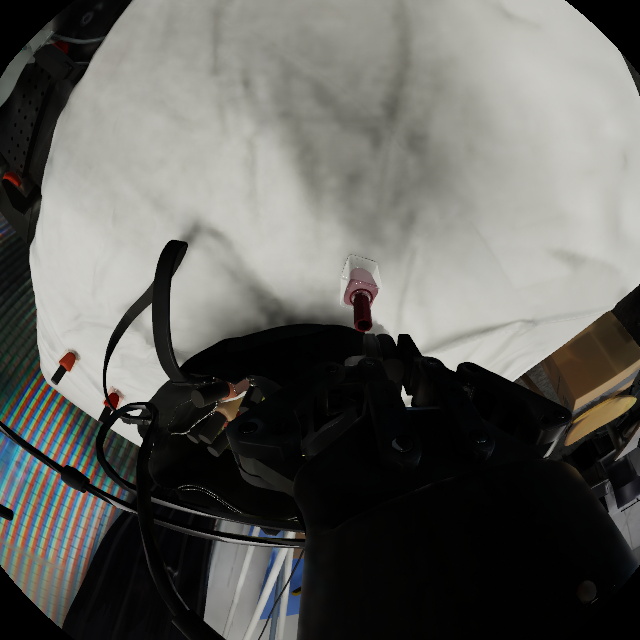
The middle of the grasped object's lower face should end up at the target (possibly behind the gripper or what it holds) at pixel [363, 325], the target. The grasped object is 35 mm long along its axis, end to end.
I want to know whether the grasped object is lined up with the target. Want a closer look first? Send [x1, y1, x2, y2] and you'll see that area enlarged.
[300, 300, 440, 440]
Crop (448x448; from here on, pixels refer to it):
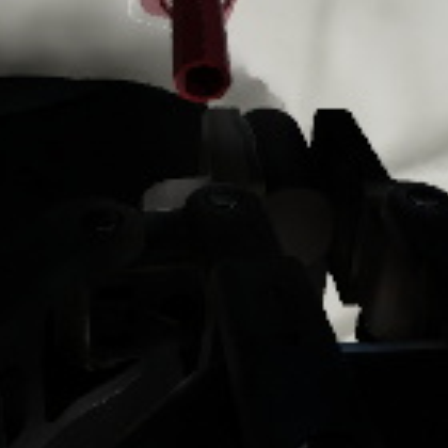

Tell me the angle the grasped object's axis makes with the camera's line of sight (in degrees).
26.8°

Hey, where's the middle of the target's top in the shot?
[202, 81]

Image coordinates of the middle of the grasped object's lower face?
[263, 144]

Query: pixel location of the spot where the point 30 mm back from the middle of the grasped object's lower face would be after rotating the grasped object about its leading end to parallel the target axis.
[277, 260]

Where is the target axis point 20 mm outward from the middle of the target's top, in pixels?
[207, 148]

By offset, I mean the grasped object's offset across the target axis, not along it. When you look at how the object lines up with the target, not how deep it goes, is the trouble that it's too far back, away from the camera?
Yes

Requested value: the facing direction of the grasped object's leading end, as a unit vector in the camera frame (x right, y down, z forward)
[0.06, -0.34, 0.94]

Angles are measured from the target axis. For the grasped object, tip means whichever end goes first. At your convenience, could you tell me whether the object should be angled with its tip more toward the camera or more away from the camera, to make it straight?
Toward

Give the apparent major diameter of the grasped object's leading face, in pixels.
81 px

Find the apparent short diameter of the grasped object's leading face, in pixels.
72 px

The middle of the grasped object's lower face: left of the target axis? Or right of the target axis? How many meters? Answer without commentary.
Right, 0.0113 m

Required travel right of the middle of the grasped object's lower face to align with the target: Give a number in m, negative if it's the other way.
-0.0113

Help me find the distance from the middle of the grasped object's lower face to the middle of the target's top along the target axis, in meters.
0.0144 m

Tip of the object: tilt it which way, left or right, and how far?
4.4° to the right

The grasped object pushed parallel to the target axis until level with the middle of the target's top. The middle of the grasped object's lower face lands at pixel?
[256, 97]

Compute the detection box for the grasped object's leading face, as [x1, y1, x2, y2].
[223, 106, 302, 180]

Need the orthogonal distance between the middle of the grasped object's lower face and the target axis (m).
0.0129 m
